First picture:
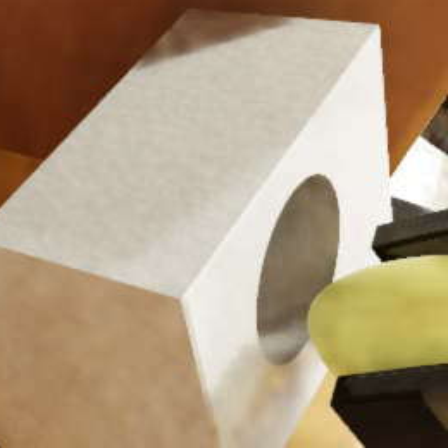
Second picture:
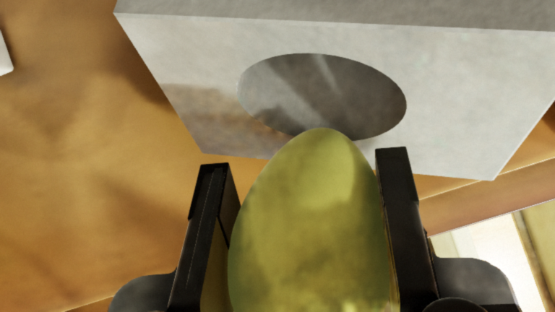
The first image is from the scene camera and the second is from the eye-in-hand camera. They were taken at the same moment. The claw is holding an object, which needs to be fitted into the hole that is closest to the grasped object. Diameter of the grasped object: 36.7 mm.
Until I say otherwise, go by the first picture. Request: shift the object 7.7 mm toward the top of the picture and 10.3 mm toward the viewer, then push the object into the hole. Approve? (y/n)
Yes. It's already straight, so go ahead.
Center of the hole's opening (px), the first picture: (300,270)
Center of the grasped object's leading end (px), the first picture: (310,312)
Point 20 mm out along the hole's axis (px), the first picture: (404,296)
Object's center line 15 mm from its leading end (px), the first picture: (384,332)
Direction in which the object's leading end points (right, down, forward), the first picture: [-0.77, -0.17, 0.61]
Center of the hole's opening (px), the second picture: (319,104)
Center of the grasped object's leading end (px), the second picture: (325,131)
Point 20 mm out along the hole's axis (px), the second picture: (307,186)
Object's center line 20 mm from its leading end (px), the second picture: (316,206)
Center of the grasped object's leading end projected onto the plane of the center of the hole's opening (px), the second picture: (326,130)
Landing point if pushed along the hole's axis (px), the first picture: (309,312)
